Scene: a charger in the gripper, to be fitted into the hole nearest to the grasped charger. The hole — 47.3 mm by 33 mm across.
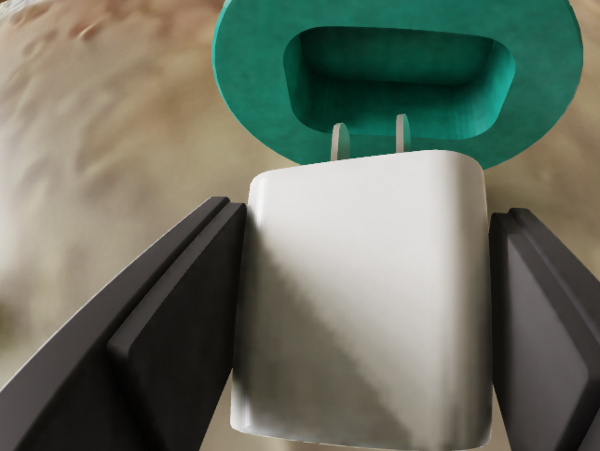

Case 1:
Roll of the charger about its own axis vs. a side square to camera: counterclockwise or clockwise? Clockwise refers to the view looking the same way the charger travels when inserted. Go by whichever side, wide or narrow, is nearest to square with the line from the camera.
Counterclockwise
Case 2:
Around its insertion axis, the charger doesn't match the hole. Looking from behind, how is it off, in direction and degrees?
Counter-clockwise by 18.1°
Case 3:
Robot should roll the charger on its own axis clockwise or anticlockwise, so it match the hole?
clockwise
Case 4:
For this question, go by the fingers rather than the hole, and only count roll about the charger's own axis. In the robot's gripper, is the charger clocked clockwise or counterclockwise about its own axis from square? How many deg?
Counterclockwise, 16.9°
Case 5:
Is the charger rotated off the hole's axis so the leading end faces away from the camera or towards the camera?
Towards
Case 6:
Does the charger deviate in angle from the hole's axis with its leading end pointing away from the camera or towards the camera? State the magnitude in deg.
Towards, 6.5°
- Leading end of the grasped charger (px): (372, 120)
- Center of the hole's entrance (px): (398, 89)
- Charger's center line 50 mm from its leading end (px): (364, 383)
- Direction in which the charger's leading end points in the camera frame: [0.03, -0.96, 0.26]
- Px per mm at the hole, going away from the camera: 3.2
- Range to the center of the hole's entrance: 9.3 cm
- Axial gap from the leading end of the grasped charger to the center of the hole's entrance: 9.3 mm
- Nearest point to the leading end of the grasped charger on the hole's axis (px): (398, 121)
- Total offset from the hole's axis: 5.2 mm
